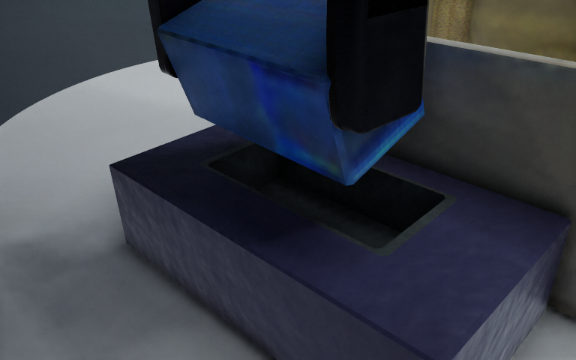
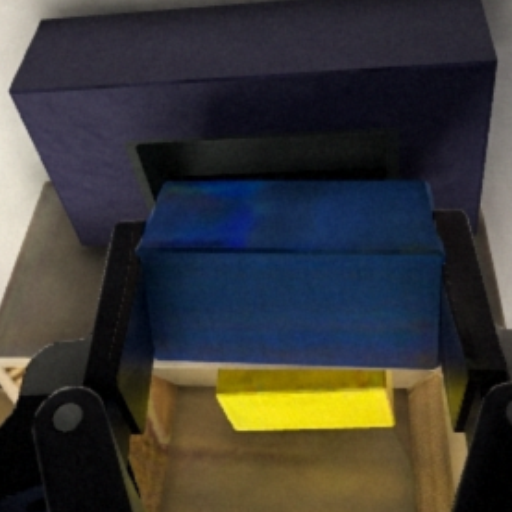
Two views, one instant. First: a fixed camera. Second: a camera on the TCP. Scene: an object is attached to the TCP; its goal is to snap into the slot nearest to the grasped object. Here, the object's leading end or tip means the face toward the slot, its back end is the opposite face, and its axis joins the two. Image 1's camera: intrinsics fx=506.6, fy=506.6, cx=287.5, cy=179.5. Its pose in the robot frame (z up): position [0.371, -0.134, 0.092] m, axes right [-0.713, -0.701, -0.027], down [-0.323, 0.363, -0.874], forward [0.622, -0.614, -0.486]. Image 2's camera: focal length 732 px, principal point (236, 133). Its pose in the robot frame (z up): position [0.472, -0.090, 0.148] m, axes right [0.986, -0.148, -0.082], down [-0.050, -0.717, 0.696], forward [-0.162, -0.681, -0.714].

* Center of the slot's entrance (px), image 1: (318, 179)
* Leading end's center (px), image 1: (299, 115)
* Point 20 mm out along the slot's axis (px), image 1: (318, 109)
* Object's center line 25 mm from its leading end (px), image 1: (273, 28)
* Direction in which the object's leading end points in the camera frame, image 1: [0.25, 0.71, 0.65]
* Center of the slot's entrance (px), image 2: (265, 180)
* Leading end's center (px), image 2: (295, 233)
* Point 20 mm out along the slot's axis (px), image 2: (261, 245)
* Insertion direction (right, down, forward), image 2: [0.08, -0.70, 0.71]
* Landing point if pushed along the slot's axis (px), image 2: (297, 182)
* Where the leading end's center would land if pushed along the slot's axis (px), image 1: (300, 169)

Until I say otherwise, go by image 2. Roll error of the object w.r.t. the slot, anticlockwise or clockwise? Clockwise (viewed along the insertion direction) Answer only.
Clockwise

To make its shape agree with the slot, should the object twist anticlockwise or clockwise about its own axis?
Anticlockwise

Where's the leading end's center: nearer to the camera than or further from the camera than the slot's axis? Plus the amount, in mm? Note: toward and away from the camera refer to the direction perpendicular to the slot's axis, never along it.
0.0 mm

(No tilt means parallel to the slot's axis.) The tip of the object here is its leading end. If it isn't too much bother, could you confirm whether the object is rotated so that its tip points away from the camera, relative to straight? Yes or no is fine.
Yes

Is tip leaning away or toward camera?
away

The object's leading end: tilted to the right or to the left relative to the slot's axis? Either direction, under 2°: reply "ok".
Right

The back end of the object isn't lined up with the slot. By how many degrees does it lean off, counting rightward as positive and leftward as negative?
-3°
